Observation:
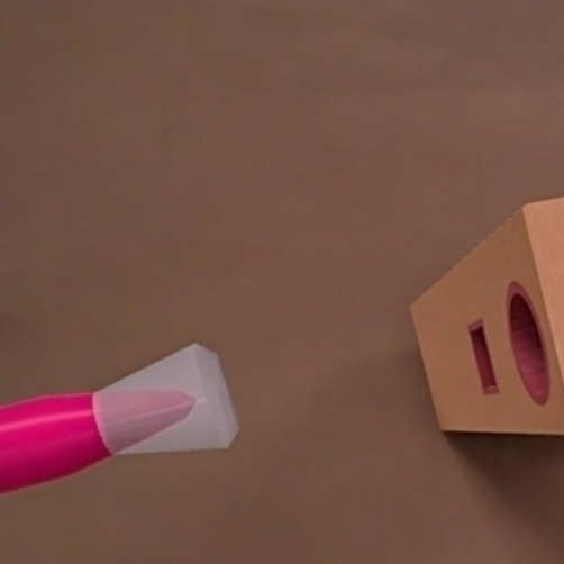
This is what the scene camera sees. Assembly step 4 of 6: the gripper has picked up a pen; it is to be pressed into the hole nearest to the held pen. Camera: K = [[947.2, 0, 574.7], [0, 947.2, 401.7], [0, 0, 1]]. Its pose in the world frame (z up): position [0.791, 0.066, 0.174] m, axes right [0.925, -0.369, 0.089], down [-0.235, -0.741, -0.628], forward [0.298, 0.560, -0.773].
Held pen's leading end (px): (227, 392)
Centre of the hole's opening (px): (526, 344)
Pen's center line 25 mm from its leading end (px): (33, 442)
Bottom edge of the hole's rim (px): (538, 394)
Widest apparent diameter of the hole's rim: 104 px
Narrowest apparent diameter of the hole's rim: 28 px
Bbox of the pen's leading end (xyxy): [211, 343, 242, 440]
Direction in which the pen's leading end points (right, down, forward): [0.93, -0.27, 0.24]
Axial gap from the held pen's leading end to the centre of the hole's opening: 44 mm
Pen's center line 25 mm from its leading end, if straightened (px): (28, 436)
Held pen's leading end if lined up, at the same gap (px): (232, 412)
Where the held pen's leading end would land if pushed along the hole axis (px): (524, 325)
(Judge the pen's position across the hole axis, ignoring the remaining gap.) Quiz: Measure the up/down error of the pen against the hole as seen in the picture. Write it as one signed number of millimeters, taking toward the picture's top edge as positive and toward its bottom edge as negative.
+3 mm
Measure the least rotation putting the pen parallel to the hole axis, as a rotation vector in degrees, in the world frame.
[0, 4, 1]
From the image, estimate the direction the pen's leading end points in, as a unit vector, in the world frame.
[1.00, -0.01, 0.07]
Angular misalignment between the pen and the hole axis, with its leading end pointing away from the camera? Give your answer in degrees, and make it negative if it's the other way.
-3
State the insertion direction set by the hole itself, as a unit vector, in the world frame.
[1.00, 0.00, 0.00]
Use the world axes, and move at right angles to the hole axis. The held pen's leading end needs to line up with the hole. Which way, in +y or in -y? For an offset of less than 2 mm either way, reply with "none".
none
